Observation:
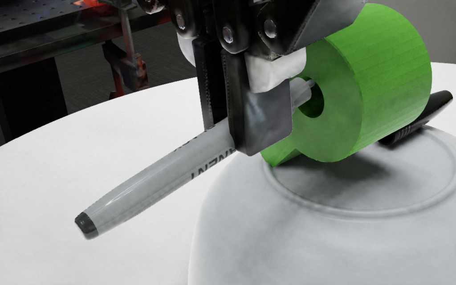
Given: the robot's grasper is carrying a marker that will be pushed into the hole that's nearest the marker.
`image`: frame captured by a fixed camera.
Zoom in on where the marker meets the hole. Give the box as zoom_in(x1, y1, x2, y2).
zoom_in(250, 20, 370, 140)
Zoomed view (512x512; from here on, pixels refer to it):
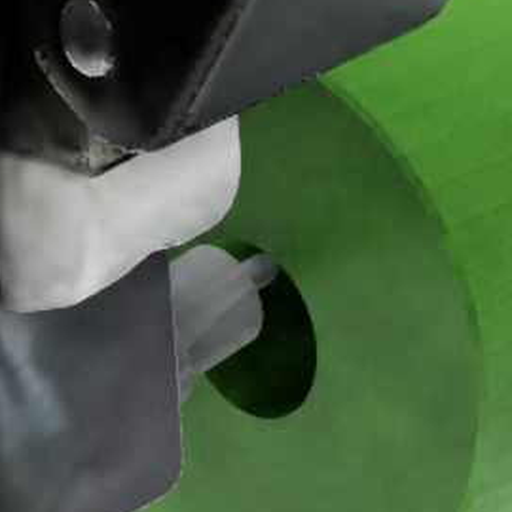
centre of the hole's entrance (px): (247, 329)
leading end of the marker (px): (273, 261)
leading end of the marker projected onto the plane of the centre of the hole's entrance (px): (279, 258)
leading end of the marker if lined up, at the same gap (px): (241, 332)
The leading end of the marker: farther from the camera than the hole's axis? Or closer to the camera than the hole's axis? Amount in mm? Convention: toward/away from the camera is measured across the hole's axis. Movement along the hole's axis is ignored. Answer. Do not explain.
closer, 7.7 mm
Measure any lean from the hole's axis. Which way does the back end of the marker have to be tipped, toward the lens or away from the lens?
Toward the lens
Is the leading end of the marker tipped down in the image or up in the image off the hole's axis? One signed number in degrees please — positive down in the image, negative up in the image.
-8
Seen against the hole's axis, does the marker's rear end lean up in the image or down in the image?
down
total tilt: 9 deg
